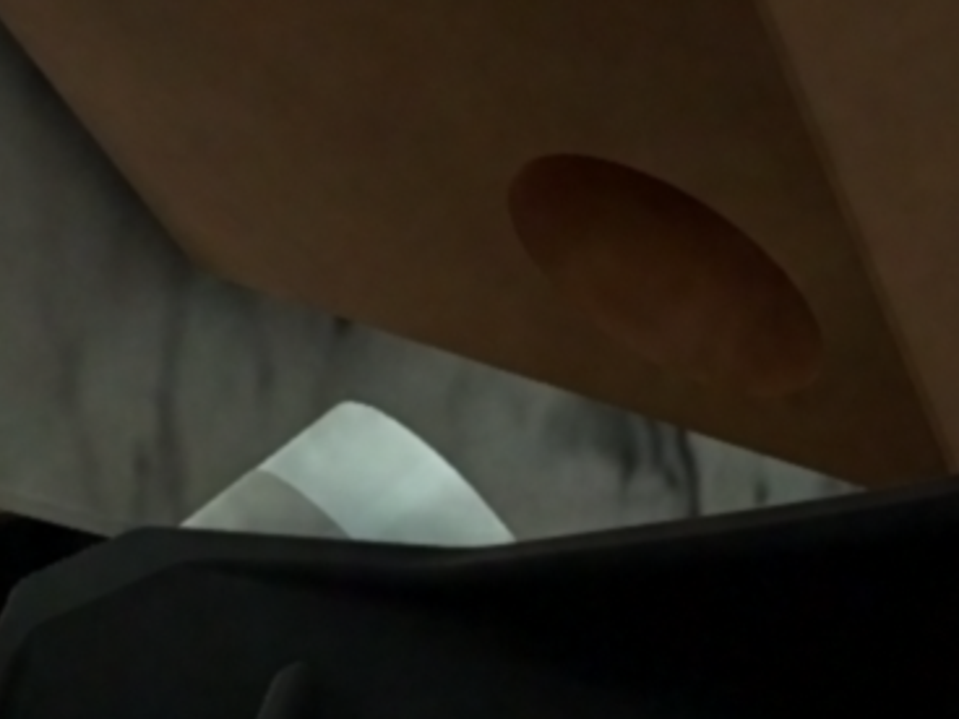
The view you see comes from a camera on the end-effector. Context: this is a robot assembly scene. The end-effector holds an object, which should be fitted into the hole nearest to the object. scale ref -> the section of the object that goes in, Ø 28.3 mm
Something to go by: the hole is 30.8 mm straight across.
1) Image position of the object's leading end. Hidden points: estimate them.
(448, 545)

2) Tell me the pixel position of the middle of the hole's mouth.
(657, 279)

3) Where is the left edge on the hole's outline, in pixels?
(510, 179)

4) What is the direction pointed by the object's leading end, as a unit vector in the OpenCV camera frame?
[0.79, -0.59, 0.20]

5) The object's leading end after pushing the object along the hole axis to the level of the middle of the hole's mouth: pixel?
(676, 244)

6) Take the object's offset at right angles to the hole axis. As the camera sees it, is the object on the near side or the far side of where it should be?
the near side

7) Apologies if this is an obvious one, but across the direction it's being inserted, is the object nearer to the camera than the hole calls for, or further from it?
nearer

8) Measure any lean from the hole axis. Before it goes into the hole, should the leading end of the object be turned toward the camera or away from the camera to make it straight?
toward

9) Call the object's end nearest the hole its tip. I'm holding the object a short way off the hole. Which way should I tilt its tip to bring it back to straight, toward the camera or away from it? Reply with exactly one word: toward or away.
toward

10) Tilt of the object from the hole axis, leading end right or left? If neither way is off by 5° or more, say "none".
Right

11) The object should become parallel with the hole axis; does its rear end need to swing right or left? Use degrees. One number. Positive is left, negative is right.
-13
